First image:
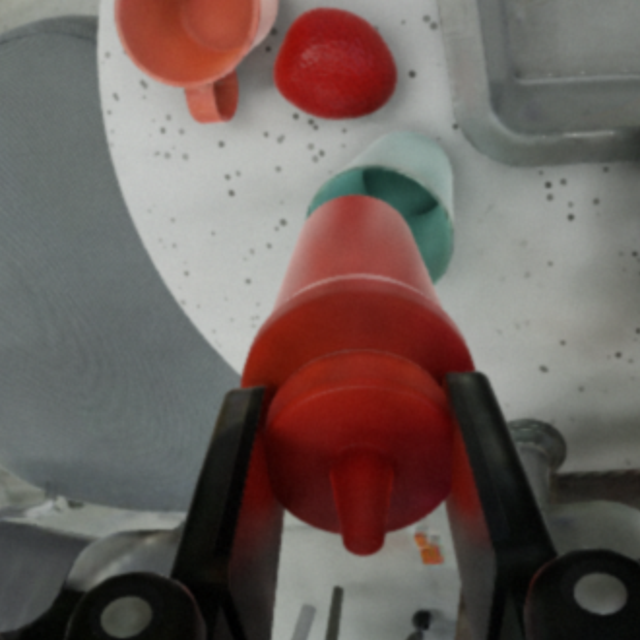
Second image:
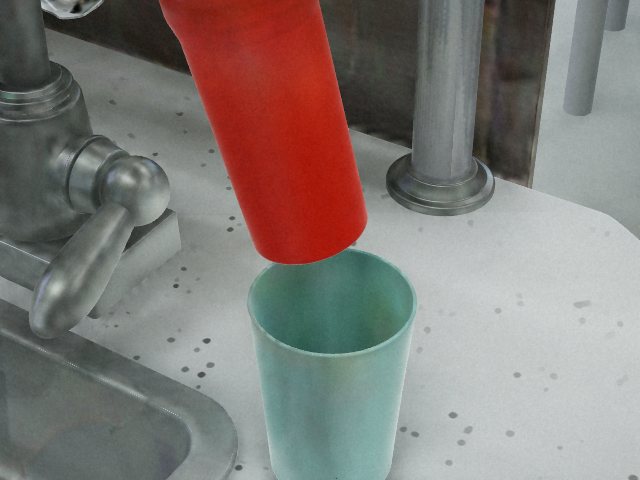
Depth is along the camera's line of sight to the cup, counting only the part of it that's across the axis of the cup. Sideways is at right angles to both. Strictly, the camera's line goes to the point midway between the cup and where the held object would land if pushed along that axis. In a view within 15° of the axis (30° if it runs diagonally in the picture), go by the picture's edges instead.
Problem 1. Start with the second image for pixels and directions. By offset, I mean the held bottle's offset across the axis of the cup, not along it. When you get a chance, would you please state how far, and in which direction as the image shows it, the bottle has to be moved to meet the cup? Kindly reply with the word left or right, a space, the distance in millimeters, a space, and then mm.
right 5.6 mm

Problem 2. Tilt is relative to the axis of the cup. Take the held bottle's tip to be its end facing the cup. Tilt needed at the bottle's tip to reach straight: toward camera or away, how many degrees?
Away, 4°

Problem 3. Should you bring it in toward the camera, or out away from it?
Out away from it

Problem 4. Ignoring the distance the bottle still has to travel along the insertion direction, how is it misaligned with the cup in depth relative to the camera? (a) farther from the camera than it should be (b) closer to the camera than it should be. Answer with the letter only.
b

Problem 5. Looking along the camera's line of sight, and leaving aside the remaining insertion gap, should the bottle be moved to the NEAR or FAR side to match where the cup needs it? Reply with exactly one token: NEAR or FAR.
FAR

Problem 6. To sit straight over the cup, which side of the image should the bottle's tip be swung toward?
Left

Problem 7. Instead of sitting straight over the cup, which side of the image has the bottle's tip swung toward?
Right
